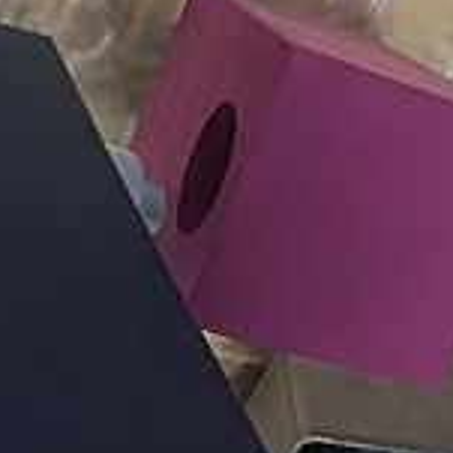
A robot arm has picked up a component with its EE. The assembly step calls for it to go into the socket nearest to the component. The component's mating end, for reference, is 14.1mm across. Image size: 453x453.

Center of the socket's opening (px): (205,168)
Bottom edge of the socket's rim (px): (182,237)
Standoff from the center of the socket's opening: 4.0 mm
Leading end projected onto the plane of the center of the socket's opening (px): (181,228)
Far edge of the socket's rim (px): (187,165)
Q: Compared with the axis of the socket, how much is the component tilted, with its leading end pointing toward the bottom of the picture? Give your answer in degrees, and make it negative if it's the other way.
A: -0.9
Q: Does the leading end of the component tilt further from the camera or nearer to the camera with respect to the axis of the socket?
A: Further
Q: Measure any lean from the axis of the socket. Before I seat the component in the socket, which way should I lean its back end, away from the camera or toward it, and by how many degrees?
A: Away from the camera, by 7.9 degrees.
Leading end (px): (151,219)
